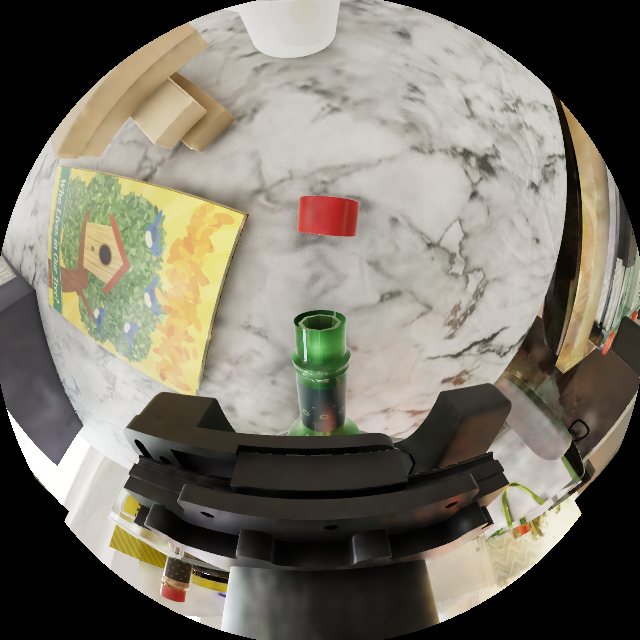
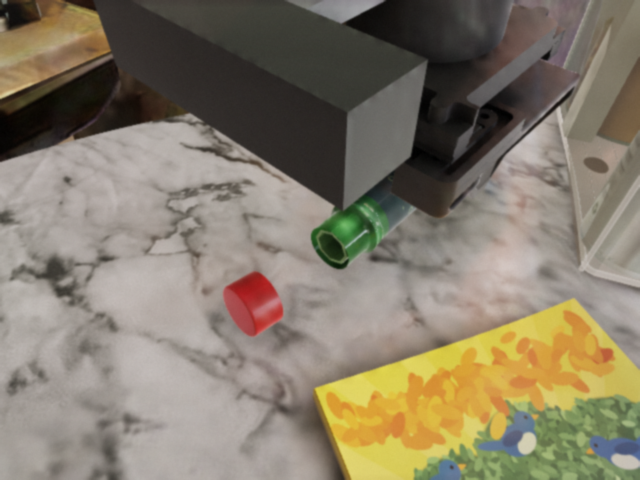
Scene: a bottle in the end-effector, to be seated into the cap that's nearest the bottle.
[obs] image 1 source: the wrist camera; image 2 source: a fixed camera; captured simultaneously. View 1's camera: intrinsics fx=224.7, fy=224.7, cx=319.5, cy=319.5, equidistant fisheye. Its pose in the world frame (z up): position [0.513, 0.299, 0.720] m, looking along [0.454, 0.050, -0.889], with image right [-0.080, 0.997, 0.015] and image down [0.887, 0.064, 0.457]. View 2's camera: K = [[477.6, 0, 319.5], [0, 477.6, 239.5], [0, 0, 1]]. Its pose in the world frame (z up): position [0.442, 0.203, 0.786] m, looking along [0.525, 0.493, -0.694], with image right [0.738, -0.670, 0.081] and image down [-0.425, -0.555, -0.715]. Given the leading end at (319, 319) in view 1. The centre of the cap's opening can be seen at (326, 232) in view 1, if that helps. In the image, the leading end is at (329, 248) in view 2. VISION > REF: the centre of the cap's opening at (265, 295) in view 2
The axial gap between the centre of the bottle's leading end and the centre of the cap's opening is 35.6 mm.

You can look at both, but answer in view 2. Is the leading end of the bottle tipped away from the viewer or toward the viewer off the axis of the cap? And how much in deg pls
0°
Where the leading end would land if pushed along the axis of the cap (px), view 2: (265, 286)
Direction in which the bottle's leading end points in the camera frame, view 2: [-0.66, 0.53, -0.53]
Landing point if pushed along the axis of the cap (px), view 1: (327, 233)
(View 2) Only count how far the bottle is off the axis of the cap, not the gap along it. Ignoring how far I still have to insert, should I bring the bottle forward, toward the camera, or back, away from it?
I should bring it back.
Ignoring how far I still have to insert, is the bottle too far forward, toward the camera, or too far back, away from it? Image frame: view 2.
It's too far forward.
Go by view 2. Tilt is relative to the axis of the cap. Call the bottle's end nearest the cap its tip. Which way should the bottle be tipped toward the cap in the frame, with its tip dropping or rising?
rising
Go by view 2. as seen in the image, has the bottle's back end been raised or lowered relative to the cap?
it's been raised.
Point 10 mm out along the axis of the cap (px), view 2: (284, 284)
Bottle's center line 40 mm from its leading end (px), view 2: (382, 204)
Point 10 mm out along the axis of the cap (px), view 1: (324, 256)
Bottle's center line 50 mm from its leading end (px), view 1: (322, 404)
